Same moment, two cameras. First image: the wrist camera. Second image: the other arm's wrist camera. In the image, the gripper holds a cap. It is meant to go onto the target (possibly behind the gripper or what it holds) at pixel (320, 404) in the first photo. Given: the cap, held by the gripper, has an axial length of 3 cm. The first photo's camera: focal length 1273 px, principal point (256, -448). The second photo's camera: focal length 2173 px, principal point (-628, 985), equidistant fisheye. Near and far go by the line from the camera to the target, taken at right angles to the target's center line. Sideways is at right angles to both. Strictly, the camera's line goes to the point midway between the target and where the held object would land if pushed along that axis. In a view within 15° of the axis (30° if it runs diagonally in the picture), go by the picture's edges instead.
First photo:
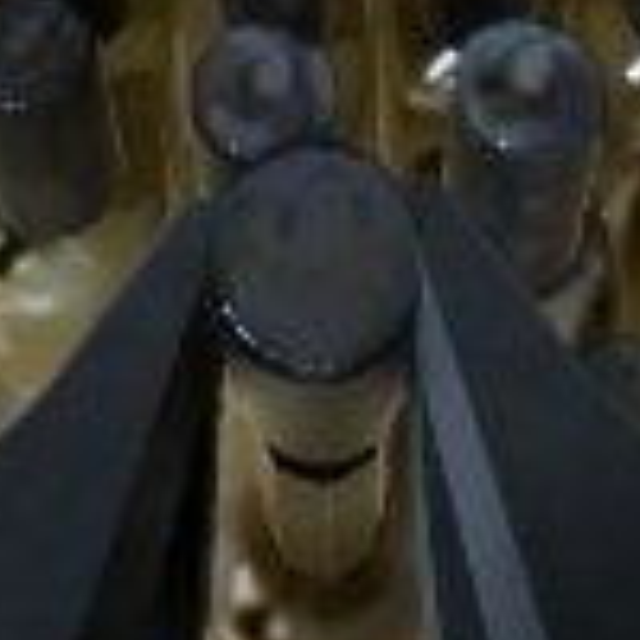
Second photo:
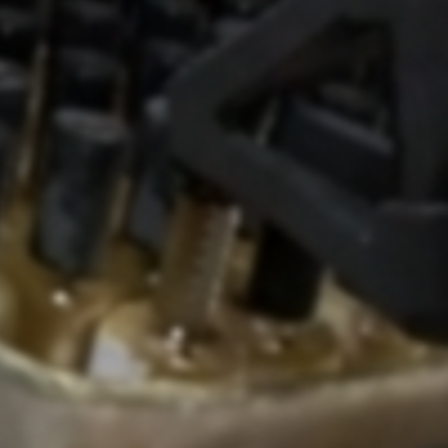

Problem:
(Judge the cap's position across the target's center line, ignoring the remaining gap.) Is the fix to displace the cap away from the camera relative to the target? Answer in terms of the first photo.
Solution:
No

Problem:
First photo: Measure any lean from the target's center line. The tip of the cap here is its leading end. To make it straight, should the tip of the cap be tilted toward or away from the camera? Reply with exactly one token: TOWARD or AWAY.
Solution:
TOWARD

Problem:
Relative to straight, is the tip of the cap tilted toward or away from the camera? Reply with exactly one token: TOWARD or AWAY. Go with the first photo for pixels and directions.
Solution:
AWAY

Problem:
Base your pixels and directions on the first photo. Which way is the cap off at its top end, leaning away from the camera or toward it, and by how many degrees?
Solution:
Toward the camera, 8°
